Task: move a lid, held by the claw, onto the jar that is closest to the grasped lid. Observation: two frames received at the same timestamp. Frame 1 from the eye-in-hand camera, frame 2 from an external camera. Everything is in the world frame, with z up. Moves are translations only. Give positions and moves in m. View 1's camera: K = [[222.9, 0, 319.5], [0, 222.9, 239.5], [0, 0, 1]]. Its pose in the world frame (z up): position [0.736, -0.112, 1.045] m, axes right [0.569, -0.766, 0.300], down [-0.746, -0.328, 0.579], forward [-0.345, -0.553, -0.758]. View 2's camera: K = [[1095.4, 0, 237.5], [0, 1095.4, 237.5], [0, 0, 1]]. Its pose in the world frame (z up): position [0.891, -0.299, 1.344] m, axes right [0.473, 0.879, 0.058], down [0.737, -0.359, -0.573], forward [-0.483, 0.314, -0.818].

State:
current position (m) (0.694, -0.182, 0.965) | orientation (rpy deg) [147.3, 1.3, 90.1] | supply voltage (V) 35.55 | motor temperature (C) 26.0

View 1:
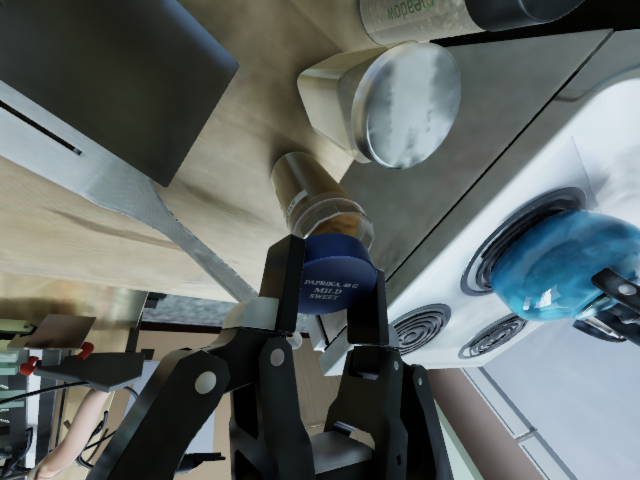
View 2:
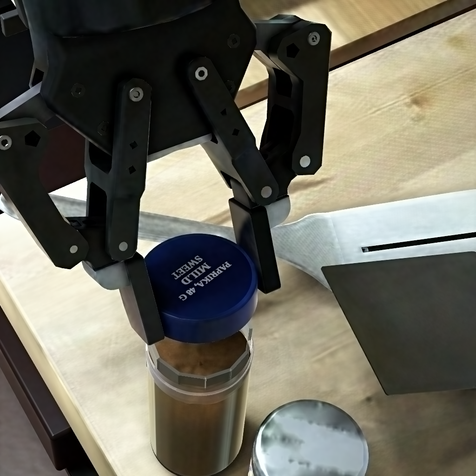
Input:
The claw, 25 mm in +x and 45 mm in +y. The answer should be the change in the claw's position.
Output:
(0.025, 0.045, 0.000)
